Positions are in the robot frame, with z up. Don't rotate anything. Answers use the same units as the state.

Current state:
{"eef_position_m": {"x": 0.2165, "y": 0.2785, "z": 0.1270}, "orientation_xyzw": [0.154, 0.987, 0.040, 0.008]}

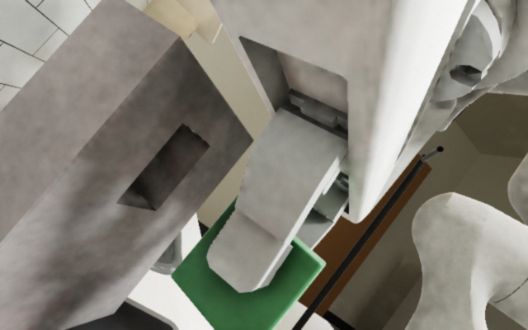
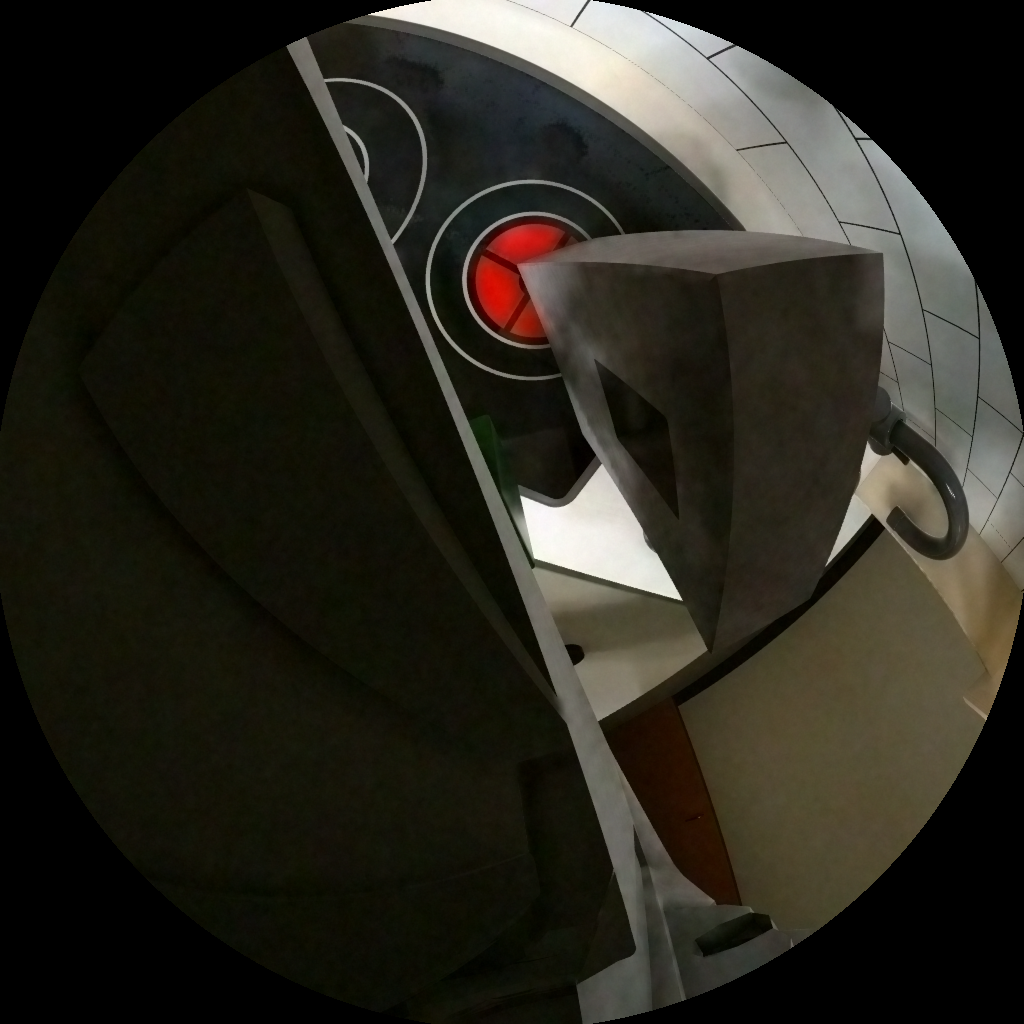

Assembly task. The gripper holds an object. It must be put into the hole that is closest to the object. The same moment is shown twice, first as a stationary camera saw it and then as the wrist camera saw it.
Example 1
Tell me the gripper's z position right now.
0.1270
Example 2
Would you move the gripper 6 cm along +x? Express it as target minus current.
{"x": 0.0600, "y": 0.0000, "z": 0.0000}
